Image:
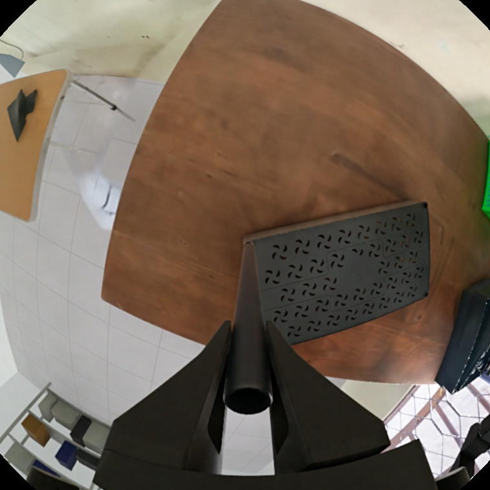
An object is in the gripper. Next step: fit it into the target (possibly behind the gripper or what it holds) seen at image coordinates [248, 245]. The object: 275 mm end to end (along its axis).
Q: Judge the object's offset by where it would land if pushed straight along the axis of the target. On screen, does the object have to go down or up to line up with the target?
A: Down
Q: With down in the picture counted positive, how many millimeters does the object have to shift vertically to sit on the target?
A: 4.3 mm
